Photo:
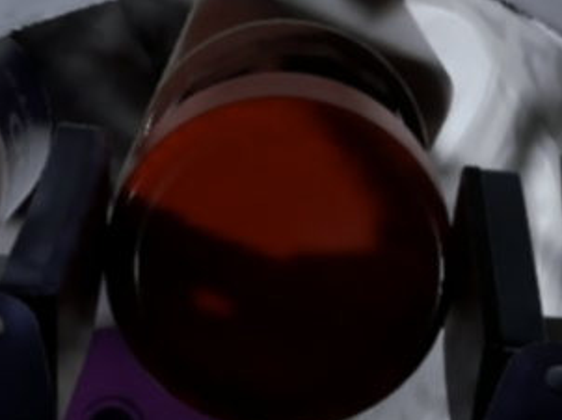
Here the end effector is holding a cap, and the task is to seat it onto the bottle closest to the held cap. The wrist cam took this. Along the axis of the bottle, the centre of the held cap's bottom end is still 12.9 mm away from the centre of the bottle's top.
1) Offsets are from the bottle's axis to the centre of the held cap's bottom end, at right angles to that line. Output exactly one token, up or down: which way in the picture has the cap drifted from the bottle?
down
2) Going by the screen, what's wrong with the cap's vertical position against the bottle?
It's low
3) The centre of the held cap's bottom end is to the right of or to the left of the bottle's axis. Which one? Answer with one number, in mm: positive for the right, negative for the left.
-0.4
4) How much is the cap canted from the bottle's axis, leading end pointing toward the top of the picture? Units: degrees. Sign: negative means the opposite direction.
+2
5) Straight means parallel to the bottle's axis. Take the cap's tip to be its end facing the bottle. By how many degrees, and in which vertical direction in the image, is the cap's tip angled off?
2° up
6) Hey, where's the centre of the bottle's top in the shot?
[283, 184]
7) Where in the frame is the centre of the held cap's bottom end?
[280, 236]
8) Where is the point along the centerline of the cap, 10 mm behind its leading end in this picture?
[279, 260]
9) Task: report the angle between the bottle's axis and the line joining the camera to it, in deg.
14°
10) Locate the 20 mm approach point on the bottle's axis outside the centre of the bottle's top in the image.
[283, 222]
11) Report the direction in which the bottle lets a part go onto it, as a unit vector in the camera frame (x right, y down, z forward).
[0.01, -0.17, 0.99]
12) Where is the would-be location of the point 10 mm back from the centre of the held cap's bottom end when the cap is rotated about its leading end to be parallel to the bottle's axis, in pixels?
[280, 257]
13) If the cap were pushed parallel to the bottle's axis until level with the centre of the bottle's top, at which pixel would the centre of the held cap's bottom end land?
[280, 211]
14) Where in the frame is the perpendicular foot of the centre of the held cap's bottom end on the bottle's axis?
[283, 208]
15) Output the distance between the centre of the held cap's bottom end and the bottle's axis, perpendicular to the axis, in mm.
3.8 mm
